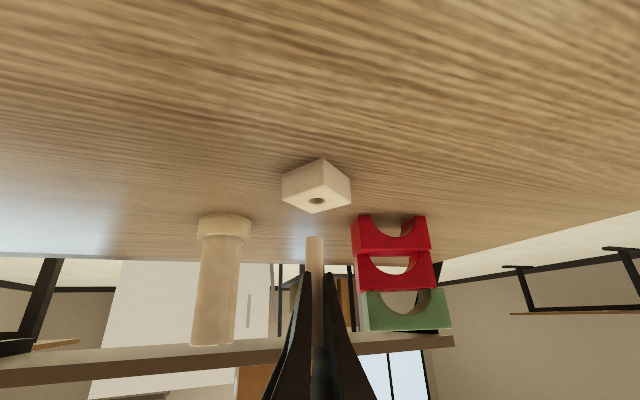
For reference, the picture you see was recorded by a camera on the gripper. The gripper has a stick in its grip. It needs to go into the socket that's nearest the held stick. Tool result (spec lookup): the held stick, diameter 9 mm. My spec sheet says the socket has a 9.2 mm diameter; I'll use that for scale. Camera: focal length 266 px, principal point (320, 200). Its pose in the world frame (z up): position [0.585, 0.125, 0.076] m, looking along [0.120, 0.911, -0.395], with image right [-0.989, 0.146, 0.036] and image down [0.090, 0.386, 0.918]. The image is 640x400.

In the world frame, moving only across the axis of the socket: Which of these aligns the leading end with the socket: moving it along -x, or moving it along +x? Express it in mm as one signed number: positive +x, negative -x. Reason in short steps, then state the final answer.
Move right ≈ 1.9 mm, along [-0.99, 0.15, 0.00]
Move farther from the camera ≈ 5.9 mm, along [0.15, 0.99, 0.00]
x: 1.9 × -0.99 + 5.9 × 0.15 = -1.0 mm
Answer: -1.0

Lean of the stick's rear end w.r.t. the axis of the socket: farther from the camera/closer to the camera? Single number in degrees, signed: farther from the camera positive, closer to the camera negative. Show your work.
If it were straight, the stick would be seen about 75° from end-on
It's seen about 75° from end-on
Its rear end leans 75 - 75 = 0°
Answer: 0

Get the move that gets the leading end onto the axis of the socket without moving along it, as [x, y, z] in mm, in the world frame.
[-1.0, 6.1, 0.0]

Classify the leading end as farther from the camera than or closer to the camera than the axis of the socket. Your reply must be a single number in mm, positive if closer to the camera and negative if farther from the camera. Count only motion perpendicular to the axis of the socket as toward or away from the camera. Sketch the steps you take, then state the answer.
Leading end at (314, 238), socket at (316, 201)
Gap along the axis ≈ 22.7 mm
Pushed straight in, it lands at (313, 197)
Its miss has a component of 4.2 px closer to the camera
Scale that way ≈ 0.71 px/mm
Offset = 4.2 / 0.71 = 5.9 mm
Answer: +5.9

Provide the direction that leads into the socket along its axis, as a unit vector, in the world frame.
[0.00, 0.00, -1.00]

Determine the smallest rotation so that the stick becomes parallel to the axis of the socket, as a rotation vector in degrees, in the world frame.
[0, -2, 0]

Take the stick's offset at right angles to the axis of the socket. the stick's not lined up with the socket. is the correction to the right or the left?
to the right
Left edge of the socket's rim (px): (308, 202)
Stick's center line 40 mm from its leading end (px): (313, 324)
